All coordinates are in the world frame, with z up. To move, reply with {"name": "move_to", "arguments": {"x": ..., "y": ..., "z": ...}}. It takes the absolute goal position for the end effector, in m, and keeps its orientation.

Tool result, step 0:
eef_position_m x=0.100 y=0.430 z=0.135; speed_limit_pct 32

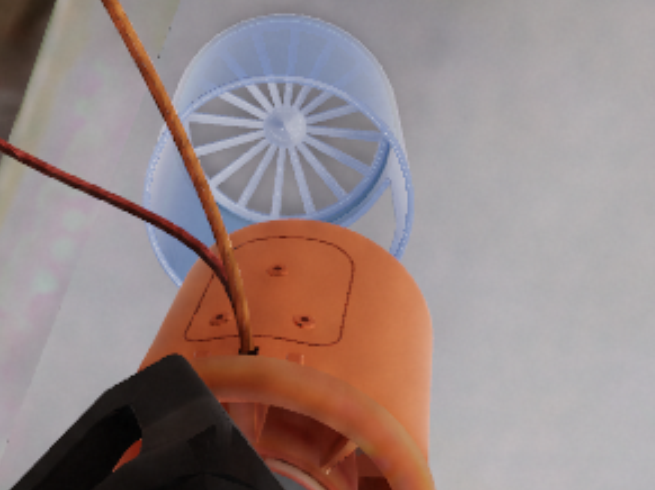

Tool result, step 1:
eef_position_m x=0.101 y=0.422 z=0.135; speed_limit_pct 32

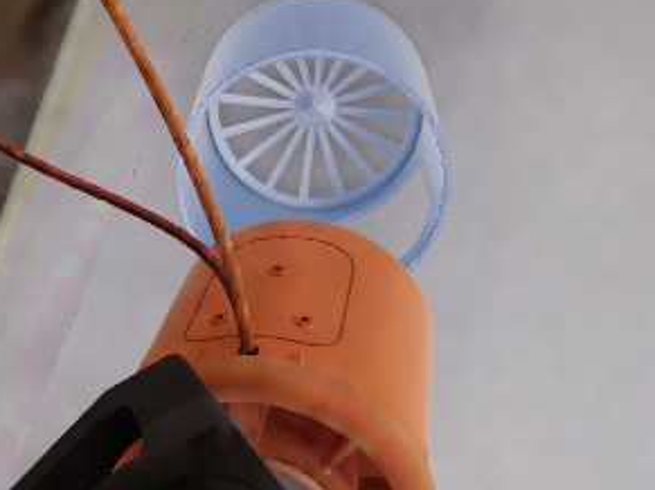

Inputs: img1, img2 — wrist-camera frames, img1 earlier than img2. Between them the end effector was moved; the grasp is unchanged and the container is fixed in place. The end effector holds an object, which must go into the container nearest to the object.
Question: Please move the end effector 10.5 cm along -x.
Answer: {"name": "move_to", "arguments": {"x": -0.004, "y": 0.422, "z": 0.135}}
